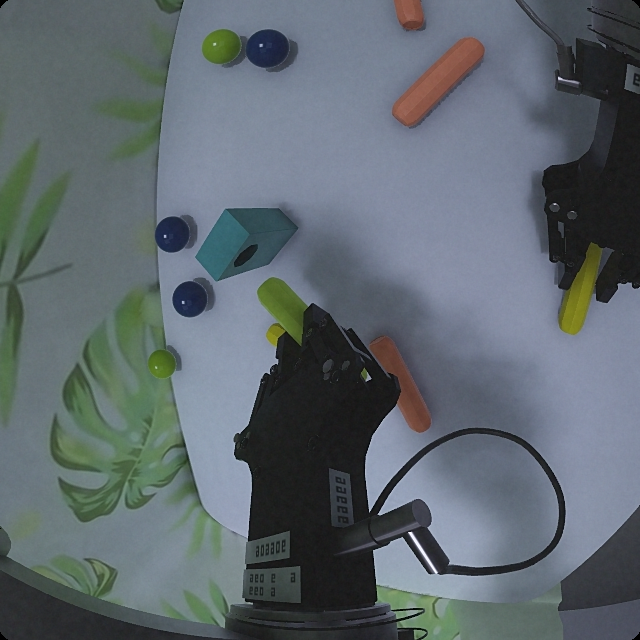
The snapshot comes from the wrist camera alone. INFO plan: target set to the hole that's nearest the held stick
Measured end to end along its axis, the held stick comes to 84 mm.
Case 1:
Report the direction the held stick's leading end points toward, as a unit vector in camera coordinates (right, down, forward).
[-0.69, -0.72, 0.02]
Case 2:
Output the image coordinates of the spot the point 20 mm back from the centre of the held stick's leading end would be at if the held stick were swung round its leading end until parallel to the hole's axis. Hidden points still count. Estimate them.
(286, 308)
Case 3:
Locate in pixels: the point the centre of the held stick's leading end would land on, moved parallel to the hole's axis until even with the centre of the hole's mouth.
(240, 258)
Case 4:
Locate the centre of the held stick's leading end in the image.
(264, 284)
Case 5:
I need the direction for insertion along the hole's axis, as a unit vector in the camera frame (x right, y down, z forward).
[-0.68, -0.73, 0.02]
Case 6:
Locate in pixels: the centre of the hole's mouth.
(246, 255)
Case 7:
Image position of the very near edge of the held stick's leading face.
(262, 282)
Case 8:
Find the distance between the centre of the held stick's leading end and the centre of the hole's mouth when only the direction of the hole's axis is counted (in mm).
23.2
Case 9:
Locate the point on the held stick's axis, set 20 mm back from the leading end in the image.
(286, 307)
